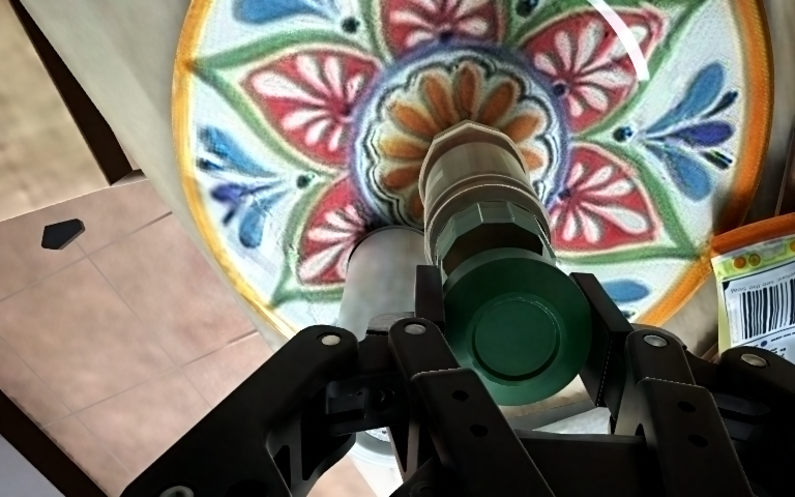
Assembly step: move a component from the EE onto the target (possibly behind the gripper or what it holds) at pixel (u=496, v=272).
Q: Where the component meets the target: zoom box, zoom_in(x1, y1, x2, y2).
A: zoom_in(390, 200, 630, 440)
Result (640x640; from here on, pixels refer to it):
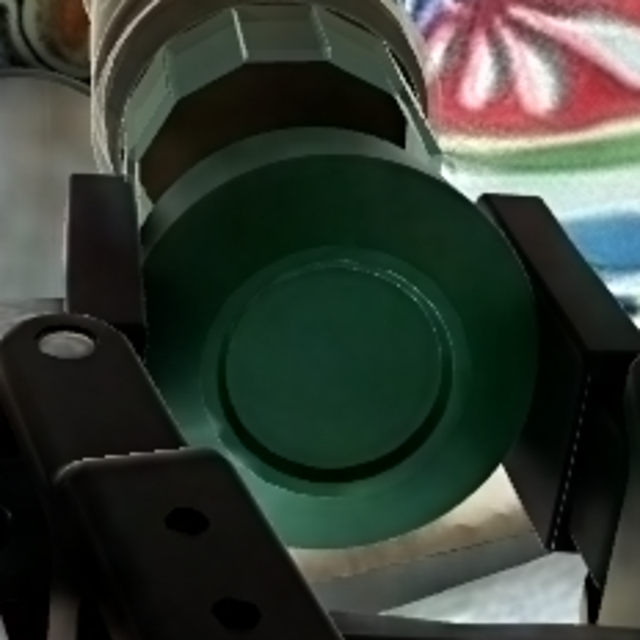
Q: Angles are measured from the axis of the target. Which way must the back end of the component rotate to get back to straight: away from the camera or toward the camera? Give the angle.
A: Away from the camera, 12°
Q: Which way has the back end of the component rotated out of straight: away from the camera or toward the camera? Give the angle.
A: Toward the camera, 12°
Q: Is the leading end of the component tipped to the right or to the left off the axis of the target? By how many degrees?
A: Left, 3 deg
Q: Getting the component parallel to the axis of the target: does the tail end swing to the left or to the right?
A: Left
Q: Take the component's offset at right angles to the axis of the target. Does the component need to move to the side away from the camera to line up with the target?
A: No
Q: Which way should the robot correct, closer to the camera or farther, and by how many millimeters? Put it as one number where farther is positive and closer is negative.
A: -10.2 mm
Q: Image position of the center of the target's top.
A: [282, 194]
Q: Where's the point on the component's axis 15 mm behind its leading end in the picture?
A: [329, 360]
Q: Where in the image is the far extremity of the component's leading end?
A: [351, 475]
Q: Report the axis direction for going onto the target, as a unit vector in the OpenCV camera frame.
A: [0.04, -0.43, 0.90]
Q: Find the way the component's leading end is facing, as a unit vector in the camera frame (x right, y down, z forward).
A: [0.04, -0.22, 0.97]
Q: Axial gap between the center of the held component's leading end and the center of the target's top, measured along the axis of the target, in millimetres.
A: 7.1 mm
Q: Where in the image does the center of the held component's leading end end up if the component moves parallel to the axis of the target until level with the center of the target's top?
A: [297, 274]
